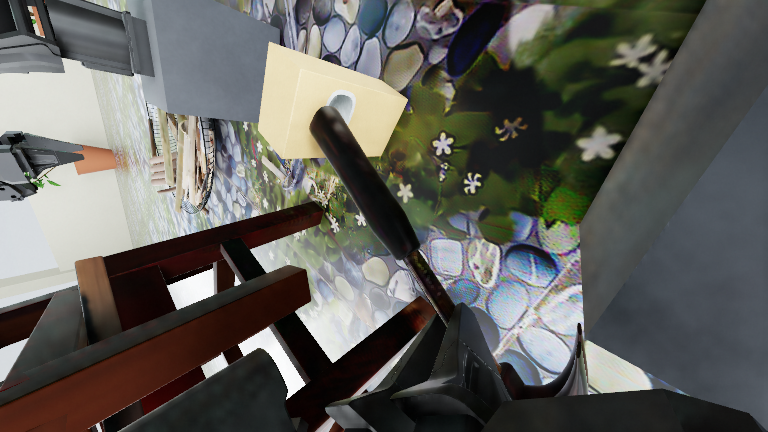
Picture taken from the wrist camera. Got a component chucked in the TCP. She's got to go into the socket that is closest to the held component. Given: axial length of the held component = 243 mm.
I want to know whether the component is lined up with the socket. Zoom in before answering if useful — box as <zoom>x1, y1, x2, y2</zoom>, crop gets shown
<zoom>230, 80, 410, 260</zoom>
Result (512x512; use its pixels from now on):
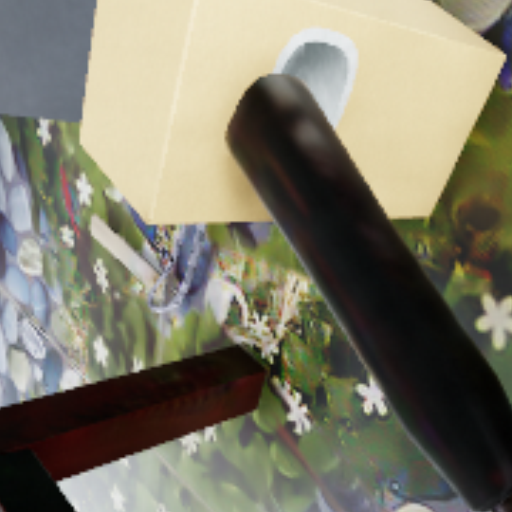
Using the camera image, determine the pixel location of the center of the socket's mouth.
(309, 96)
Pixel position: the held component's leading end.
(264, 113)
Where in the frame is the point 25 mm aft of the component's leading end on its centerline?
(304, 177)
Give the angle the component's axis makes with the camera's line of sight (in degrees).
48
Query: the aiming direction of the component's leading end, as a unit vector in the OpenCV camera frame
[-0.52, -0.81, 0.27]
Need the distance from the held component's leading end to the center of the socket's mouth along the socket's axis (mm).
3
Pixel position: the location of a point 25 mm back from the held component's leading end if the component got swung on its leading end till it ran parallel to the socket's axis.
(314, 161)
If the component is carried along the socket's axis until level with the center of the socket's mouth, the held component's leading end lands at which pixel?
(257, 107)
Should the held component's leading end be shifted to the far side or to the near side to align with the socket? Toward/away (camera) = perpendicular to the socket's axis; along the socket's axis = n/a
far side
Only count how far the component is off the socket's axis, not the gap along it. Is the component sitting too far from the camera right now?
No
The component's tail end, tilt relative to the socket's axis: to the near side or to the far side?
far side
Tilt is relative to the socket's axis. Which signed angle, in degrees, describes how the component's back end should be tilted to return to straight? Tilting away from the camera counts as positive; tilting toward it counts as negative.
-4°
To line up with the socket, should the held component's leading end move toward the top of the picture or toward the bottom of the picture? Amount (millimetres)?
12 mm up
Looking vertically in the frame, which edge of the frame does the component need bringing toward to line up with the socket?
The top edge
